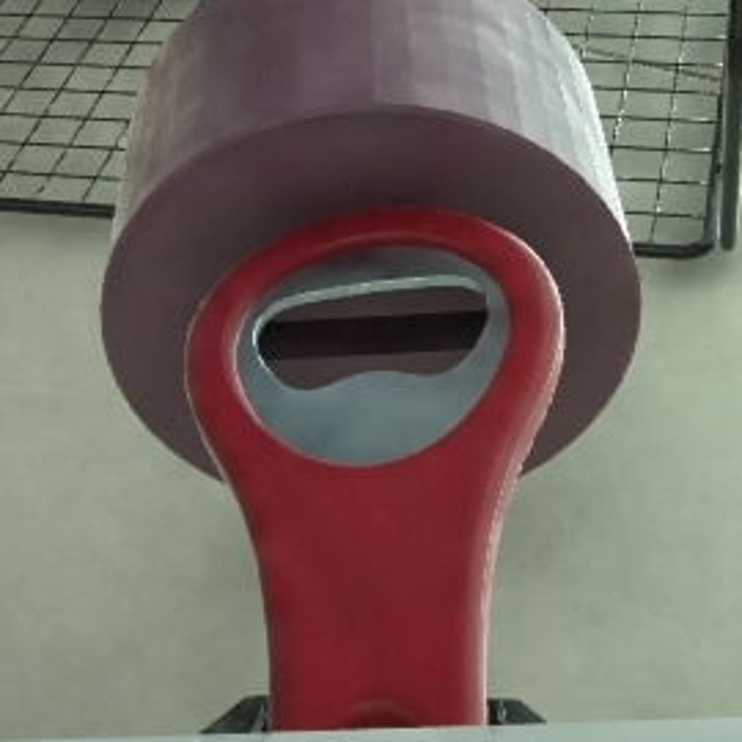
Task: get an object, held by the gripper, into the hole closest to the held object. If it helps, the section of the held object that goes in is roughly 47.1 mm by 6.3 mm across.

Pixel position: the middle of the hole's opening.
x=371, y=335

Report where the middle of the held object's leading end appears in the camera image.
x=370, y=219

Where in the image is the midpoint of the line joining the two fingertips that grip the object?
x=382, y=720

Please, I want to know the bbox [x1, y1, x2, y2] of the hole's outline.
[207, 309, 537, 362]

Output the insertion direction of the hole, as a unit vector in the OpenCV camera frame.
[-0.01, -0.66, 0.75]

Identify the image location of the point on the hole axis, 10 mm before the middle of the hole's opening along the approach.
x=372, y=382

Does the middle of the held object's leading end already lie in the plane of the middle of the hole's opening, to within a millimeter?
yes

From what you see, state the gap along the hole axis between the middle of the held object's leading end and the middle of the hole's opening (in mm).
0.8 mm

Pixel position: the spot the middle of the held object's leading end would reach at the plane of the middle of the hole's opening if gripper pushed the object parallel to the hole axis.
x=370, y=216

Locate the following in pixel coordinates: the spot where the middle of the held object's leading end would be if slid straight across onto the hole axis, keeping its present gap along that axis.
x=371, y=339

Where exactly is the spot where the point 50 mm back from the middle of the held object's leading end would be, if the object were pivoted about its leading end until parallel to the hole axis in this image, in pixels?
x=381, y=490

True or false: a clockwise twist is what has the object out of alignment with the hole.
False

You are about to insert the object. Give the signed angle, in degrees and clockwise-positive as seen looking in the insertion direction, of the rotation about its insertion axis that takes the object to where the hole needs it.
+6.3°

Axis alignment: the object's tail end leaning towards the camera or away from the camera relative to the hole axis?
away

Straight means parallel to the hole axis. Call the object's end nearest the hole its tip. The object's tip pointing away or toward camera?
toward

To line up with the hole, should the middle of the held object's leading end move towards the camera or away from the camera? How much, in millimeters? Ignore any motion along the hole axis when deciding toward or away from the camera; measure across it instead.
away, 21.6 mm

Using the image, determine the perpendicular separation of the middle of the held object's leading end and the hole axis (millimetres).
21.6 mm
